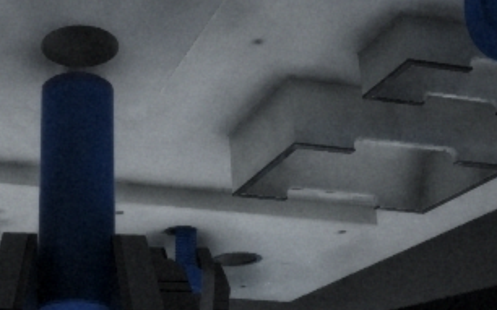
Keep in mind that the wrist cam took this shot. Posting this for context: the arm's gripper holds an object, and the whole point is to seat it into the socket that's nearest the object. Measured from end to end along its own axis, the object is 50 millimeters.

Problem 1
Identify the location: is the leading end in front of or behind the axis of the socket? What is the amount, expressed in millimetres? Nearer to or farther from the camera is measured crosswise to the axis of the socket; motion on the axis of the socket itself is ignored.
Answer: 5.8 mm behind
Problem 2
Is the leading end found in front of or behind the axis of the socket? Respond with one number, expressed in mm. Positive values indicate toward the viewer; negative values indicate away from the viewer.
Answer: -5.8
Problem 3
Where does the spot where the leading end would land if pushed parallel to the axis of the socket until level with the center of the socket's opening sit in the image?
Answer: (77, 61)
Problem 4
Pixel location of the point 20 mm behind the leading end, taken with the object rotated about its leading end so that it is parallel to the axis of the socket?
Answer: (76, 172)
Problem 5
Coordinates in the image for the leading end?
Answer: (77, 88)
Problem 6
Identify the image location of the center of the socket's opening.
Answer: (80, 47)
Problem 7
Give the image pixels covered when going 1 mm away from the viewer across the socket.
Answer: 2.5
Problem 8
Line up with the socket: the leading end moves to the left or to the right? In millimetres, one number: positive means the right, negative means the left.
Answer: +0.5
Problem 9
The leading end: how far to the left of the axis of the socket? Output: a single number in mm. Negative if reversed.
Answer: +0.5
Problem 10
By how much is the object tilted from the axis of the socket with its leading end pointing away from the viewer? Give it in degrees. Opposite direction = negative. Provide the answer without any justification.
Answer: 0
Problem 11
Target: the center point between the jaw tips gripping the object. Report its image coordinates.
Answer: (73, 292)
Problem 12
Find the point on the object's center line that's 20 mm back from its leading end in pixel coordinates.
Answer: (76, 172)
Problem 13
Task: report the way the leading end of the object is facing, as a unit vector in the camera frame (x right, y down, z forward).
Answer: [0.02, -0.95, 0.30]
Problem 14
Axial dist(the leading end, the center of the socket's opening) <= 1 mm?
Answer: no
